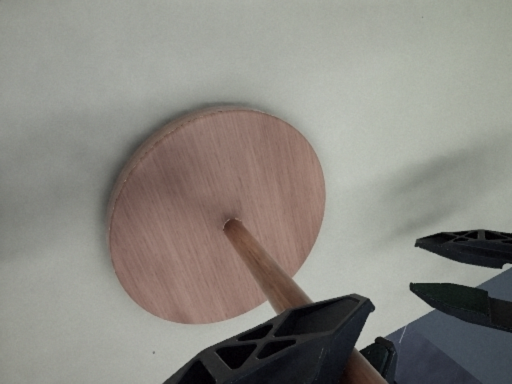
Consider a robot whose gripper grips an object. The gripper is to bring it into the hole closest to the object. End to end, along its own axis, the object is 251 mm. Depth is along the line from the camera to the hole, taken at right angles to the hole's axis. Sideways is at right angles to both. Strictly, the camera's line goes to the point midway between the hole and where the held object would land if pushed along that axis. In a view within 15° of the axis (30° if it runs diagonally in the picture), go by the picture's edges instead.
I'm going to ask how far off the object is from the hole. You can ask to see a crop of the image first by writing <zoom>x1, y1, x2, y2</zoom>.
<zoom>200, 190, 300, 290</zoom>
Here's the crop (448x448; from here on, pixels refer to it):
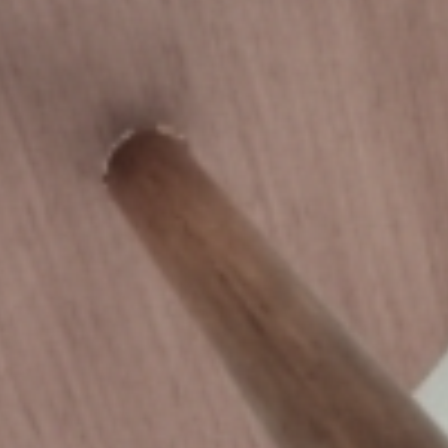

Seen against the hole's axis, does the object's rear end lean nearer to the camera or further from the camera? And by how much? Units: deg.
nearer, 20°

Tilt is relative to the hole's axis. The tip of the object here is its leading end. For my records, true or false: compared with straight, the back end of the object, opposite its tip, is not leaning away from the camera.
True

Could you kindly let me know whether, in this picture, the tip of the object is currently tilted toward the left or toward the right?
The tip is tilted toward the right.

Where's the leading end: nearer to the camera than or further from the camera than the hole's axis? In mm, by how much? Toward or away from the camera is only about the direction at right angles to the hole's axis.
nearer, 2.0 mm

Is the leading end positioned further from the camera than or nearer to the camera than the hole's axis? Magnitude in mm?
nearer, 2.0 mm
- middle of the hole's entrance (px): (147, 167)
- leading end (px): (147, 172)
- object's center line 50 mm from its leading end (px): (230, 281)
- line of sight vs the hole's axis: 37°
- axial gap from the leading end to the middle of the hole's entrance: 3.5 mm
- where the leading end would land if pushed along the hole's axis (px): (136, 161)
